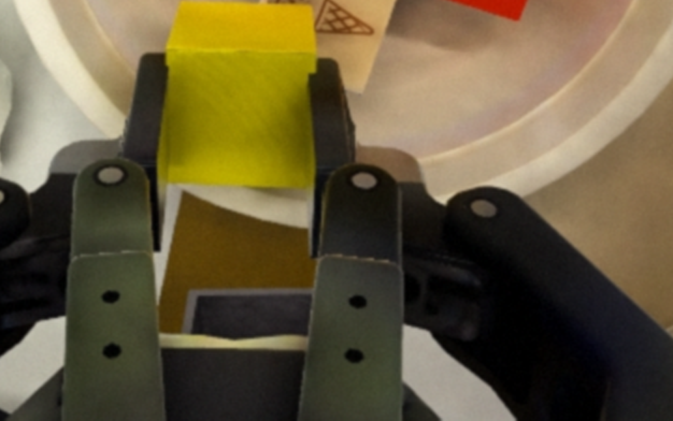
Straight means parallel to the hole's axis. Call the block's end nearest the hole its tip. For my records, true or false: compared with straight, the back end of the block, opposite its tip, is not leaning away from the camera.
False
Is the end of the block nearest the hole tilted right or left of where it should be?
left
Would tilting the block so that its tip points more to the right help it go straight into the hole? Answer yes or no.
yes
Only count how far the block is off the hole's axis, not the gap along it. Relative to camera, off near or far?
Far
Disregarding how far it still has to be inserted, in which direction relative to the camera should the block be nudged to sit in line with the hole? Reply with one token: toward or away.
toward
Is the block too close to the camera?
No.
